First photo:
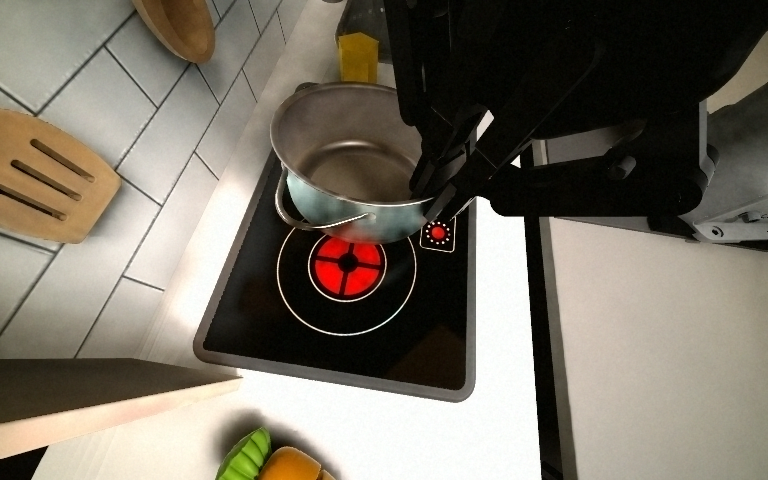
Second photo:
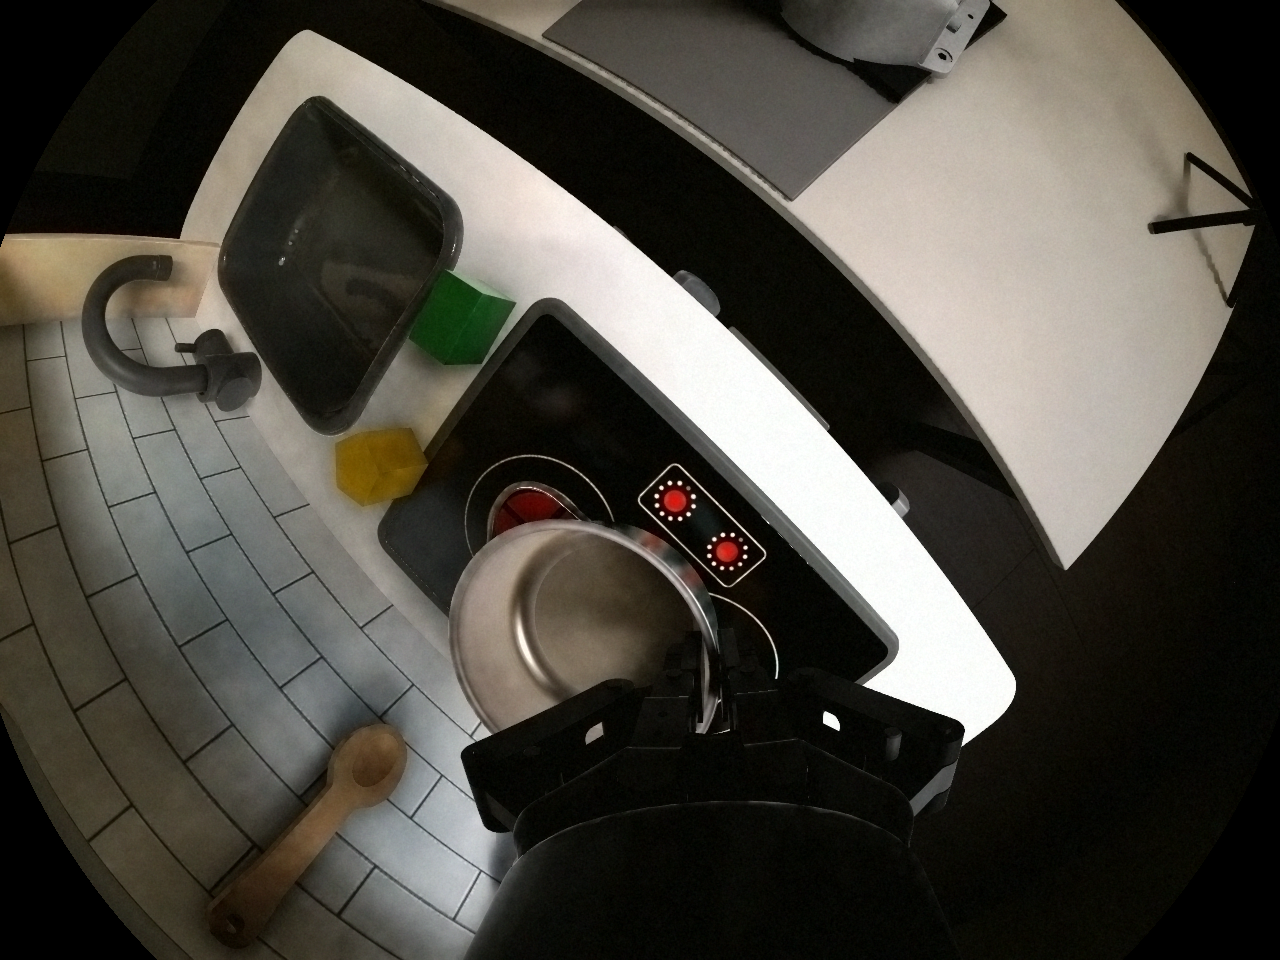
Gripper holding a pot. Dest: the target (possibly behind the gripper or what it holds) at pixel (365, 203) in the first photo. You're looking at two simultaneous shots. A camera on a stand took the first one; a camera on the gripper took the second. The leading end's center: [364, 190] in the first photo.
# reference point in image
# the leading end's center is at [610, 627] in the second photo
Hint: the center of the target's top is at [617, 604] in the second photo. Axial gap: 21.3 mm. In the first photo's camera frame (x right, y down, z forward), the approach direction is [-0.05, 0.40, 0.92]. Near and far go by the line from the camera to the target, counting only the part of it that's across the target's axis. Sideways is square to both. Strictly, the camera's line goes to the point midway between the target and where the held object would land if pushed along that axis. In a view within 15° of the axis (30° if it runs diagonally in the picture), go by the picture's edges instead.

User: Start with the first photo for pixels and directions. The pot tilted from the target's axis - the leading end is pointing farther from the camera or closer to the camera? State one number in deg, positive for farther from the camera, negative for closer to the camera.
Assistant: -10.2
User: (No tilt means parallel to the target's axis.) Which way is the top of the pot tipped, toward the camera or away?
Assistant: away
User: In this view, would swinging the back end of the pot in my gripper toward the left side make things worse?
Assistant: No
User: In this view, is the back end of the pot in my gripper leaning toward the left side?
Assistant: No
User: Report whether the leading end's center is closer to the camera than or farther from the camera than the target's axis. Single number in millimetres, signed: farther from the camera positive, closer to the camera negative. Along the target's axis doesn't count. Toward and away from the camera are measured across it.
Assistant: -1.9
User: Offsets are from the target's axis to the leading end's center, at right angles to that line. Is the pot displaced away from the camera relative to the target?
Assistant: No
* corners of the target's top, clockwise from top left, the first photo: [303, 85], [470, 110], [465, 392], [199, 350]
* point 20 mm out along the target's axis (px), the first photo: [365, 189]
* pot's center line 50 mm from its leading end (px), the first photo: [373, 135]
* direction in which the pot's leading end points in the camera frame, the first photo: [-0.17, 0.55, 0.82]
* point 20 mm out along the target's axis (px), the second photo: [608, 622]
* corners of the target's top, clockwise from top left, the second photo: [545, 307], [893, 652], [672, 793], [381, 537]
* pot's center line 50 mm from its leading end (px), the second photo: [571, 664]
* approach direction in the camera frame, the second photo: [0.18, -0.23, 0.96]
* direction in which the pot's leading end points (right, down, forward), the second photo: [0.26, -0.03, 0.97]
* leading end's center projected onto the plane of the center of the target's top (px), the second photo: [619, 607]
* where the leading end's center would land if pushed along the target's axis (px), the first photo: [364, 204]
